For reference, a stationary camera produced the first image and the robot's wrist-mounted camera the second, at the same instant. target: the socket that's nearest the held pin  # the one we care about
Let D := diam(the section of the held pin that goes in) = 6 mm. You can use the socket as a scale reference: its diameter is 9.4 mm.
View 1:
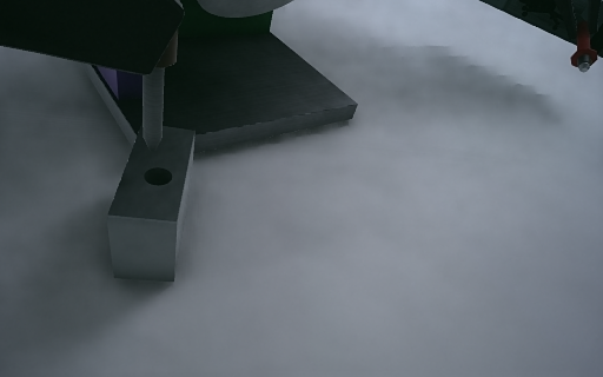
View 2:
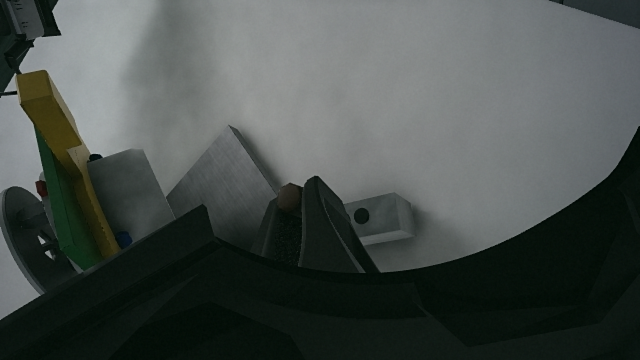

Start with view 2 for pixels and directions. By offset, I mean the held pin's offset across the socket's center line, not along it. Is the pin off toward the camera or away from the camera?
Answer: away from the camera
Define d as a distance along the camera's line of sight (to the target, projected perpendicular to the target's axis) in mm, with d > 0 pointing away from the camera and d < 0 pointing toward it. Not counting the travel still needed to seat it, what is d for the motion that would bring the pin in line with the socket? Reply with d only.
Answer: -2.6
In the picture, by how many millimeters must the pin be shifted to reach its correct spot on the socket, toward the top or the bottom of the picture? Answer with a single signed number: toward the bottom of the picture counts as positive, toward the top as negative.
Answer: -4.5 mm
